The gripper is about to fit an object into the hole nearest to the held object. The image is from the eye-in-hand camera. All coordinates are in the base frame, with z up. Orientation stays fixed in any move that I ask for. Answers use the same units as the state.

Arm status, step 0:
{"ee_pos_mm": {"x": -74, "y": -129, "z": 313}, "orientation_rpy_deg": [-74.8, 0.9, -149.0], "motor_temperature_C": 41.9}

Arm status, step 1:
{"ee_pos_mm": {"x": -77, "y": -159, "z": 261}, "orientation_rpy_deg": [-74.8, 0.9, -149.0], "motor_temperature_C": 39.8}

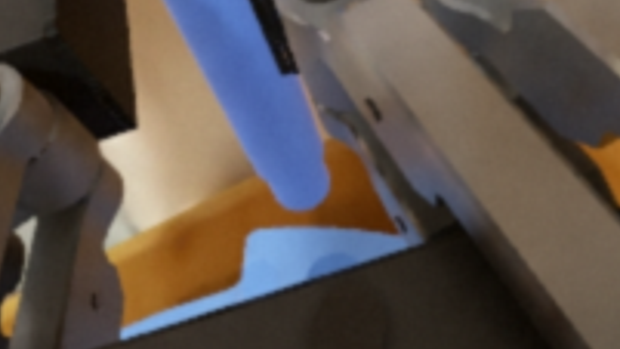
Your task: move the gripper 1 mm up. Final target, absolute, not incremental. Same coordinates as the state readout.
{"x": -77, "y": -159, "z": 262}
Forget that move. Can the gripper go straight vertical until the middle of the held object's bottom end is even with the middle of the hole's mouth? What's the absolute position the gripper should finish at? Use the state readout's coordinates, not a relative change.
{"x": -77, "y": -159, "z": 230}
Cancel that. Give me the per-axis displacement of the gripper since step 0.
{"x": -3, "y": -30, "z": -52}
